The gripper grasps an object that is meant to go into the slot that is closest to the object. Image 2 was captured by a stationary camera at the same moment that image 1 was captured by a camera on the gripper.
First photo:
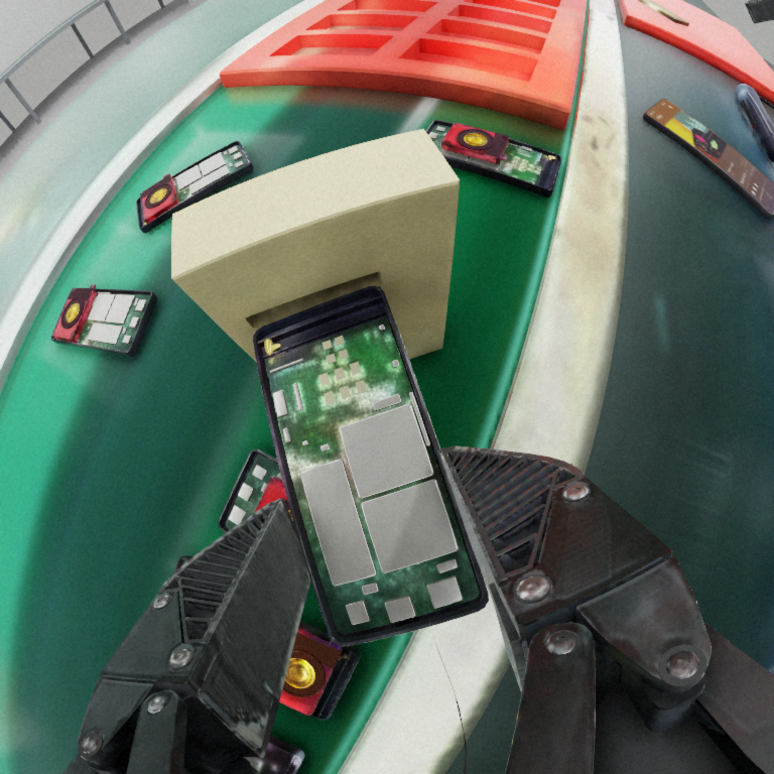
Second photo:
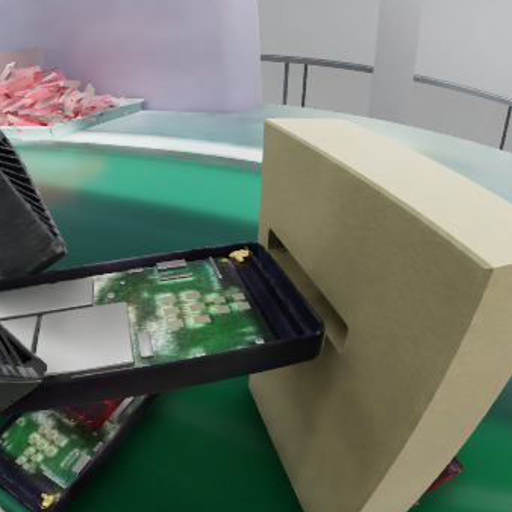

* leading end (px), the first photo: (317, 311)
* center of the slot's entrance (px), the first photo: (314, 300)
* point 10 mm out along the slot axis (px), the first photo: (320, 323)
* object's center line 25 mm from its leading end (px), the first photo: (334, 372)
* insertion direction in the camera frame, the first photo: [-0.30, -0.90, 0.32]
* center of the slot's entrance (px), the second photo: (300, 282)
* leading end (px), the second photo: (288, 290)
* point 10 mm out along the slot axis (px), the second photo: (267, 287)
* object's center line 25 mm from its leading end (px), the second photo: (201, 305)
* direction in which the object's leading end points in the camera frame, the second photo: [0.95, -0.15, 0.26]
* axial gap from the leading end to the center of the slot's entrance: 3 mm
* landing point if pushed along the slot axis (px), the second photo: (299, 288)
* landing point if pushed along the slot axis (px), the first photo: (315, 303)
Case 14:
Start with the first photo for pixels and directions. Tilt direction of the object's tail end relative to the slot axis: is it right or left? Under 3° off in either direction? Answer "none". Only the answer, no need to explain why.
none
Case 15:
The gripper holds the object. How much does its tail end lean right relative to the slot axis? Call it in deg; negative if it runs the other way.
0
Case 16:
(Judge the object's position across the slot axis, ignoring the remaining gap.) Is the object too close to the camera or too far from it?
Too far
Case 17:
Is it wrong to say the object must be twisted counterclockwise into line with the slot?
Yes
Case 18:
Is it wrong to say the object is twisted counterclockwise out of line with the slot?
No
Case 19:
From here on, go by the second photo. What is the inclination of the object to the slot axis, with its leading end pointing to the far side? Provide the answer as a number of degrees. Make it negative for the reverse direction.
0
